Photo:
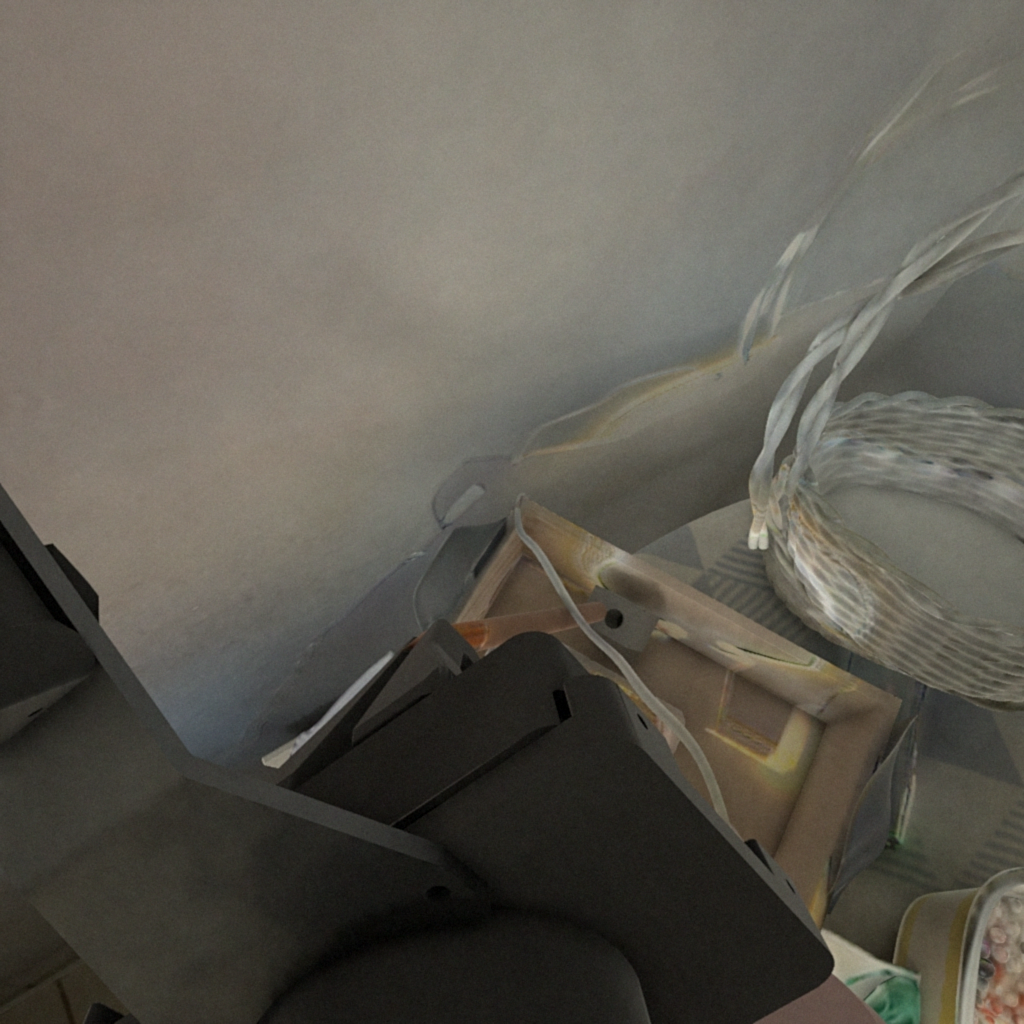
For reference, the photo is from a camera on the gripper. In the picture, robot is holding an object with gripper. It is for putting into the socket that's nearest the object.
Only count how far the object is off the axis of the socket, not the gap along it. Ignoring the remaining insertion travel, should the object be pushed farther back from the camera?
Yes.

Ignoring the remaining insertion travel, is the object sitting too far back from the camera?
No.

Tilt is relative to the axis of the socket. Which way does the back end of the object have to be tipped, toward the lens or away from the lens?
Away from the lens

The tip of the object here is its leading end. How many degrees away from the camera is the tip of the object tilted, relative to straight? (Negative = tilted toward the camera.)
10°

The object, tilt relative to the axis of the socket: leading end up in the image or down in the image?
up

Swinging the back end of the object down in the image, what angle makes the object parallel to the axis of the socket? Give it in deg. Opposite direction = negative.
-8
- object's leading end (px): [597, 611]
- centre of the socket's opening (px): [613, 618]
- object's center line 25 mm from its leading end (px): [582, 614]
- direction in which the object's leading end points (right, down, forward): [0.39, 0.07, 0.92]
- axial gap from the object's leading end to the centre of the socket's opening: 30.3 mm
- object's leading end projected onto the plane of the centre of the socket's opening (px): [620, 619]
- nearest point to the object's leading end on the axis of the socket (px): [590, 610]
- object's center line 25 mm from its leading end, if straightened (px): [576, 604]
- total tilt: 13°
